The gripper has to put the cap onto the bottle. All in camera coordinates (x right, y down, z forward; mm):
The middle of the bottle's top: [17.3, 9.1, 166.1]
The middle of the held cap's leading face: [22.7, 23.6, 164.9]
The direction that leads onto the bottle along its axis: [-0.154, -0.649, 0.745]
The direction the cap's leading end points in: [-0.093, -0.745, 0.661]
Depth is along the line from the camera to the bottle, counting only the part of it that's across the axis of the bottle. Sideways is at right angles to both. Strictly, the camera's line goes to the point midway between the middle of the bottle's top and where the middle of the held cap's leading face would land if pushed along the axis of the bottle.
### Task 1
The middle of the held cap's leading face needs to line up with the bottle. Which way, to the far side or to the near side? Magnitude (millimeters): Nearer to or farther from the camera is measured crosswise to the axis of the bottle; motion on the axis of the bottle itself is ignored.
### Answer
10.8 mm to the near side
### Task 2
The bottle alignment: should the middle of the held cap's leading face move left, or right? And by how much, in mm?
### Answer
0.5 mm left
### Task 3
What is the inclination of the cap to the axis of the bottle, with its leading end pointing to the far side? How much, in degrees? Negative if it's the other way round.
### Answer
-6
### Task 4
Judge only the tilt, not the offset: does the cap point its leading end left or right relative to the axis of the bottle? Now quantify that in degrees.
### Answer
5° right
